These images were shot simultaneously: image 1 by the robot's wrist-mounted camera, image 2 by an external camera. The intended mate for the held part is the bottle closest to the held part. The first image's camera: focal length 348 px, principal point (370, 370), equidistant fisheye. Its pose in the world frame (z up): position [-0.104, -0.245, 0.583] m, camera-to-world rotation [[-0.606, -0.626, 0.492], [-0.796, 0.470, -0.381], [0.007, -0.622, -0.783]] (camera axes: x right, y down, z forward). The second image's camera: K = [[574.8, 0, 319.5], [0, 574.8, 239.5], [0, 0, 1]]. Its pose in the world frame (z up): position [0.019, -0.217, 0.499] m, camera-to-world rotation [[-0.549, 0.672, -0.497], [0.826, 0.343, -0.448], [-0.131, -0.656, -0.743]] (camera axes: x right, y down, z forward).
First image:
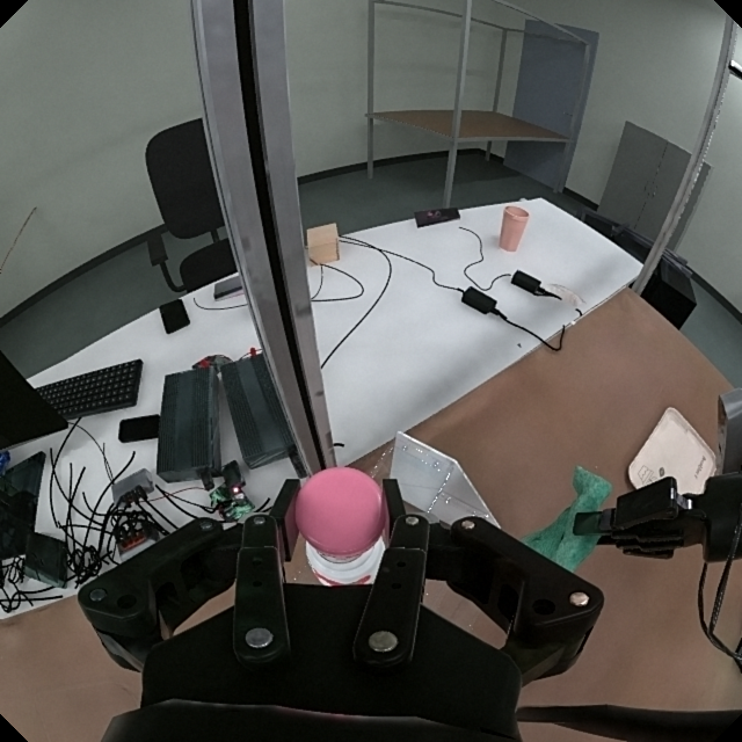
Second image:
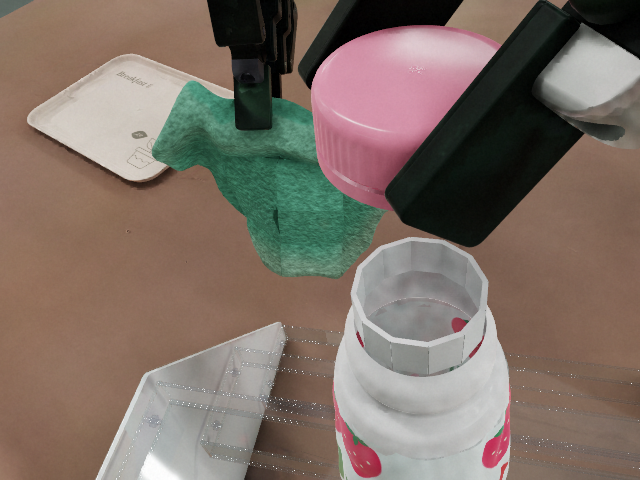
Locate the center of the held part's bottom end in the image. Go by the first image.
(342, 516)

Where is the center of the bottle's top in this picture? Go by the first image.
(338, 531)

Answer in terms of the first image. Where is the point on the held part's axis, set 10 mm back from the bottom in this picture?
(340, 511)

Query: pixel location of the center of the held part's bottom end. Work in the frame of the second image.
(414, 143)

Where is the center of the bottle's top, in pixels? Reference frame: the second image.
(418, 287)

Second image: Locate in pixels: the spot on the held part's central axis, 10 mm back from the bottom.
(416, 101)

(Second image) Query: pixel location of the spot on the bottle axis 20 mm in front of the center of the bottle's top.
(418, 235)

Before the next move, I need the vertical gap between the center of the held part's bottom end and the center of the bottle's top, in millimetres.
42

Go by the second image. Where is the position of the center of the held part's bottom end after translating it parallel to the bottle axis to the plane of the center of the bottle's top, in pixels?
(416, 271)

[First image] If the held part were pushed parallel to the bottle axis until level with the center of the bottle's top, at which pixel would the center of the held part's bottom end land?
(347, 534)

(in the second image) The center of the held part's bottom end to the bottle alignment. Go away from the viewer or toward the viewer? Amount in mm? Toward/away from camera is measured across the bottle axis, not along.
5 mm toward

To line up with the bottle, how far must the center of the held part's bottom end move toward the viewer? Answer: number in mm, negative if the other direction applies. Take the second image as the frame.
5

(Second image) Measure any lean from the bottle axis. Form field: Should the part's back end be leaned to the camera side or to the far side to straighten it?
The back end should be leaned 2° to the camera side.

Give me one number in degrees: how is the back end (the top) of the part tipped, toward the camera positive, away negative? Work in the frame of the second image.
-2°

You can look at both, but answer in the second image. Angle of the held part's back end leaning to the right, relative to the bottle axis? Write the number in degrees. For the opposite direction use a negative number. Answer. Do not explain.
2

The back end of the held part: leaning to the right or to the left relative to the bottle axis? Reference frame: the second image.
right
